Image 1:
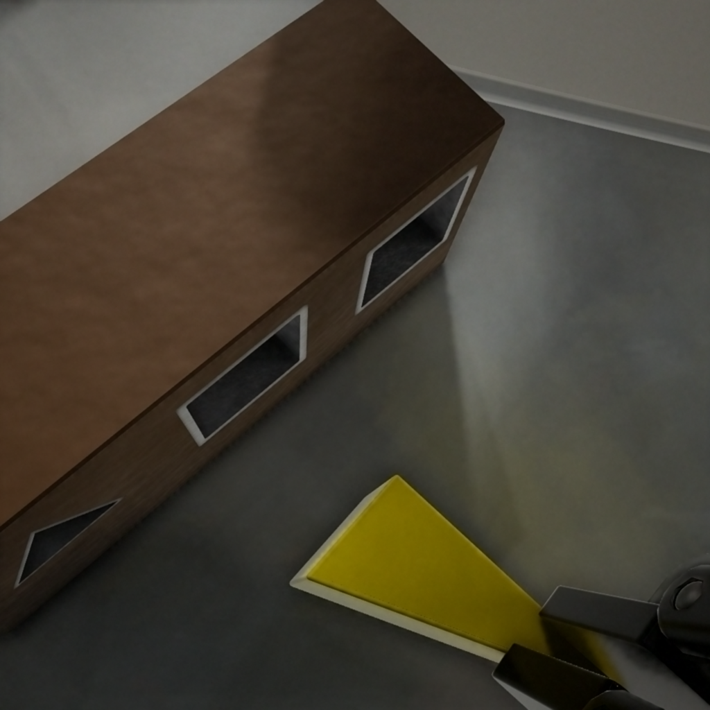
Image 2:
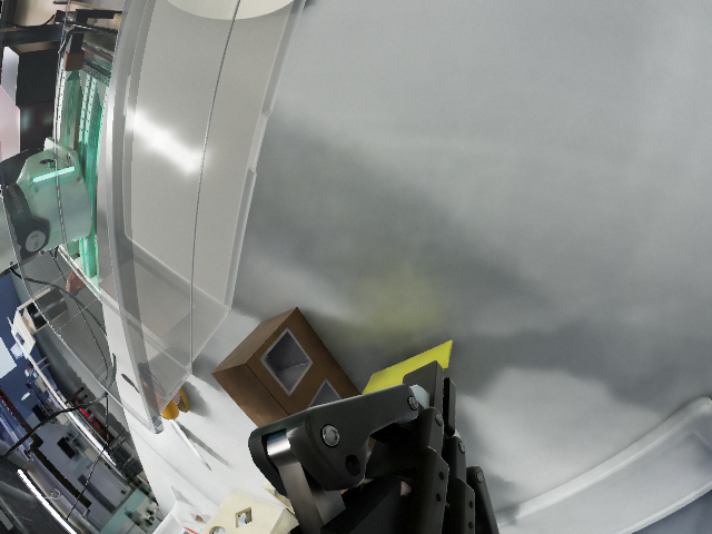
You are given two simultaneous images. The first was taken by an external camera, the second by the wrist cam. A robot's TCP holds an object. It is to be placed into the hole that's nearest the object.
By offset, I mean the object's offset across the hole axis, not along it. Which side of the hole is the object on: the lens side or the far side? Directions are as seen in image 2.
the far side
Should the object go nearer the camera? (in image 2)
Yes
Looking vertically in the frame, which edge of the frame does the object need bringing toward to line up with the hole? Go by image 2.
The bottom edge
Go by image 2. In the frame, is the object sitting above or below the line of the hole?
Above
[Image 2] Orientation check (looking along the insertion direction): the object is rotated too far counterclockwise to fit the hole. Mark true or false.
False
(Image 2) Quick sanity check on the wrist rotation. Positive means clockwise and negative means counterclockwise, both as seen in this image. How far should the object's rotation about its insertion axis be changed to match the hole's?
-6°
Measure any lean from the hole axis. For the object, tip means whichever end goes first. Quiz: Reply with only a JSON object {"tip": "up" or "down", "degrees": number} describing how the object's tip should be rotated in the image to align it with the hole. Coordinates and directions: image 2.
{"tip": "up", "degrees": 6}
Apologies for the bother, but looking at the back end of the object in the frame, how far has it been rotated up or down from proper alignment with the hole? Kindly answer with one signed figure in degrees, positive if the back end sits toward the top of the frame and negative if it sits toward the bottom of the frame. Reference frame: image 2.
+6°
